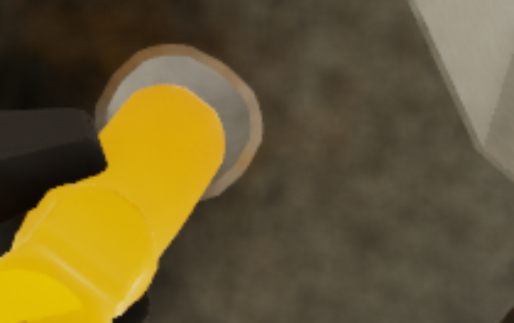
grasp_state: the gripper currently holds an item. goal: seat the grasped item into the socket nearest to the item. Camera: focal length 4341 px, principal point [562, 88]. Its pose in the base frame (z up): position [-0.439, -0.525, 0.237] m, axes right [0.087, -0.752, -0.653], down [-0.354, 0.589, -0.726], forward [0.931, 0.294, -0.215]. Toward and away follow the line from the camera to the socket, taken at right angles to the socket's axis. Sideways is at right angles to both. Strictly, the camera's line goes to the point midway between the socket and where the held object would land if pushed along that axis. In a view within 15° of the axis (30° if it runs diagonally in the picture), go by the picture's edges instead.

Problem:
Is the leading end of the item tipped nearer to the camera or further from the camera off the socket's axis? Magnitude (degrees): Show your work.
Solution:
If it were straight, the item would be seen about 25° from end-on
It's seen about 25° from end-on
Its rear end leans 25 - 25 = 0°
Answer: 0 degrees

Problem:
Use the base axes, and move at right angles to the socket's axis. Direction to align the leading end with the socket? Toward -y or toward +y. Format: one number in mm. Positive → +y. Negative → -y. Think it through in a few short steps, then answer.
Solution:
Move to the right ≈ 0.1 mm, along [-0.01, -0.39, -0.92]
Move further from the camera ≈ -0.2 mm, along [0.02, 0.92, -0.39]
y: 0.1 × -0.39 + -0.2 × 0.92 = -0.2 mm
Answer: -0.2

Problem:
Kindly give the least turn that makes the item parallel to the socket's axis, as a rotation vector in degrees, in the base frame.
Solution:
[0, -4, 1]

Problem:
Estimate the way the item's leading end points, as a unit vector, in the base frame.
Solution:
[1.00, -0.04, -0.06]

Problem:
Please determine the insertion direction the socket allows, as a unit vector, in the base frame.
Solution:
[1.00, -0.02, 0.00]

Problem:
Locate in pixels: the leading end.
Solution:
[173, 132]

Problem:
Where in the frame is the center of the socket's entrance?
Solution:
[178, 123]

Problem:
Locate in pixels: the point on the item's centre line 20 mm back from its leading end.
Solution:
[120, 206]

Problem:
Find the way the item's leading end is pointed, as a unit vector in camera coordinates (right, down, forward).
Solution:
[0.16, -0.33, 0.93]

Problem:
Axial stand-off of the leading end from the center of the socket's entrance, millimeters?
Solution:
1.8 mm

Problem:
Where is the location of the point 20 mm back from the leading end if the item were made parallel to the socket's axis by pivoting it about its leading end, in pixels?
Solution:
[133, 213]

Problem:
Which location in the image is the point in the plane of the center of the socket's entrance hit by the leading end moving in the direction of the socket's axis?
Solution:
[177, 125]
